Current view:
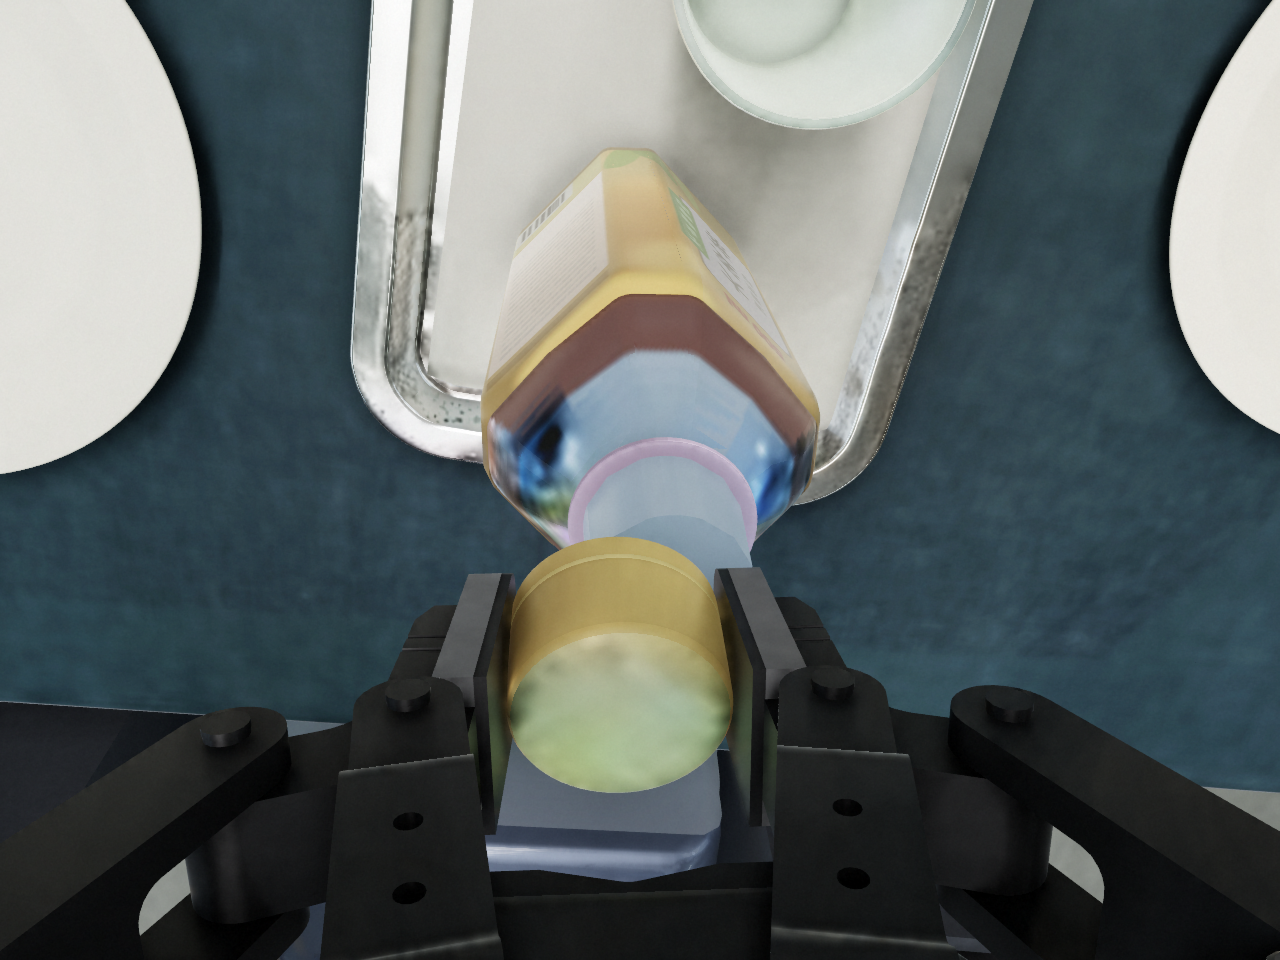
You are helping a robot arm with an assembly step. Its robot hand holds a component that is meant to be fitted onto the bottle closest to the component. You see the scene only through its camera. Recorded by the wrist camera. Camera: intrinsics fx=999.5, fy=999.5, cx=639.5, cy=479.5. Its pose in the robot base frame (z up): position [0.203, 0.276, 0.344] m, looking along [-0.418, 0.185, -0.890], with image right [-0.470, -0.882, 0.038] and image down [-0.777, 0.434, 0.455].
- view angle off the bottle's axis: 33.5 degrees
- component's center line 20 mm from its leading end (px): (619, 713)
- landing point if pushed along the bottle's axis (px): (614, 592)

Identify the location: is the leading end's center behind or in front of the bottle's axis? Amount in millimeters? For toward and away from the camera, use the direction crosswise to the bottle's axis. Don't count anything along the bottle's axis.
behind, 0.1 mm
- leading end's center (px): (614, 620)

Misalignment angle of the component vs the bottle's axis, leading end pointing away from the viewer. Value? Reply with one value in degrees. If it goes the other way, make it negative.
-4.8

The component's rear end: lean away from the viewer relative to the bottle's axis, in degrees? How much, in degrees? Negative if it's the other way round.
+4.8

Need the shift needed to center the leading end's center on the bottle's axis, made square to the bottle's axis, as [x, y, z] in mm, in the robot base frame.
[-3.8, -8.5, 0.0]
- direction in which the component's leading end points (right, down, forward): [-0.05, -0.53, 0.85]
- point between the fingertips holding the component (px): (617, 644)
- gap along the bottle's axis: 7.7 mm

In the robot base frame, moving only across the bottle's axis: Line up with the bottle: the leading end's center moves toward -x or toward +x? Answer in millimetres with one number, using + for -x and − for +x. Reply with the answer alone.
+3.8

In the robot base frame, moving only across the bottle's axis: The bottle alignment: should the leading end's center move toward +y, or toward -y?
-y
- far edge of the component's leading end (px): (621, 695)
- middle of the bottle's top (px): (671, 588)
